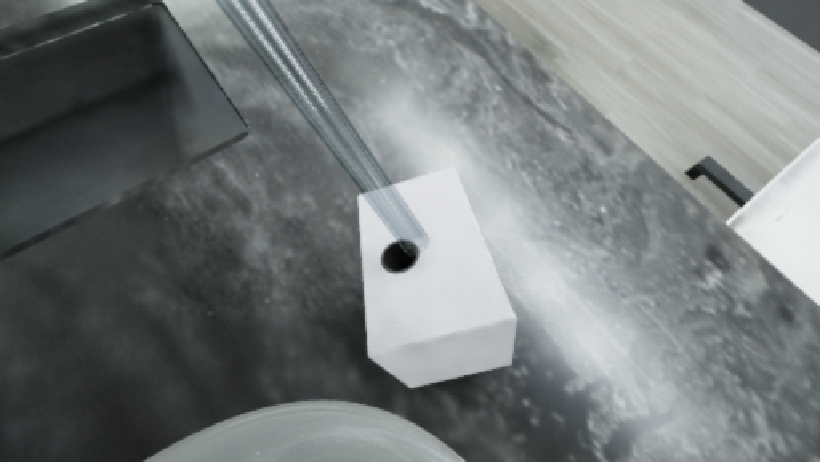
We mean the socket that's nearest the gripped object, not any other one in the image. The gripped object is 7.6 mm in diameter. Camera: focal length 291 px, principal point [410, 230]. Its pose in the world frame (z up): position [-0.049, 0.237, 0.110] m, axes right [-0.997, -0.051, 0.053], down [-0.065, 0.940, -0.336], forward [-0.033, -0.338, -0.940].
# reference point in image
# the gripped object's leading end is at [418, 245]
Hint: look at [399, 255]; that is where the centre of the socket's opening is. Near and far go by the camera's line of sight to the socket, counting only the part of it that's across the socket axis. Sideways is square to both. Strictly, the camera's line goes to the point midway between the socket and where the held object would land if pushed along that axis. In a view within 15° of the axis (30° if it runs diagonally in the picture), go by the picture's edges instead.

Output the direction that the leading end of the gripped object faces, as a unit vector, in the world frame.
[-0.56, 0.47, -0.68]
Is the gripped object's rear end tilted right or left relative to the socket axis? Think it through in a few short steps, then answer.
Leading end at [418, 245]
50 mm back along its center line: [288, 63]
If it were straight, that would be at [339, 49]
The difference has a component of 54.9 px left
At about 6.09 px/mm, that's 54.9 / 6.09 = 9.0 mm
Its rear end leans asin(9.0 / 50) = 10° that way, so its leading end points right
=> left
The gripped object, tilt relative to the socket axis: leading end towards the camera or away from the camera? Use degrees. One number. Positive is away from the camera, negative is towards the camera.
-21
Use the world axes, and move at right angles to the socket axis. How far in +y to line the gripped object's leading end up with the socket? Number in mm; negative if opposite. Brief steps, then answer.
Move right ≈ -5.9 mm, along [-0.88, -0.45, 0.16]
Move away from the camera ≈ 2.3 mm, along [0.36, -0.85, -0.39]
y: -5.9 × -0.45 + 2.3 × -0.85 = 0.7 mm
=> 0.7
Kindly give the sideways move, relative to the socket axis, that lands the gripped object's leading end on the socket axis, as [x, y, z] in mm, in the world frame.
[6.0, 0.7, -1.8]
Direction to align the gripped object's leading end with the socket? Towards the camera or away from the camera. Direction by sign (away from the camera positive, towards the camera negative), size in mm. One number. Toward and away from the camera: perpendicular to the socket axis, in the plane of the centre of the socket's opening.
2.3
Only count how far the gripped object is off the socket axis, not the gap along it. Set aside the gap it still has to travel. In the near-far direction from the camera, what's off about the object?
It's too near the camera.
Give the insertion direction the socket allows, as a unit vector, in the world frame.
[-0.31, 0.28, -0.91]
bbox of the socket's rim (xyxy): [383, 241, 416, 271]
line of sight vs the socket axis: 36°
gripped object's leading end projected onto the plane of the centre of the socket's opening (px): [421, 253]
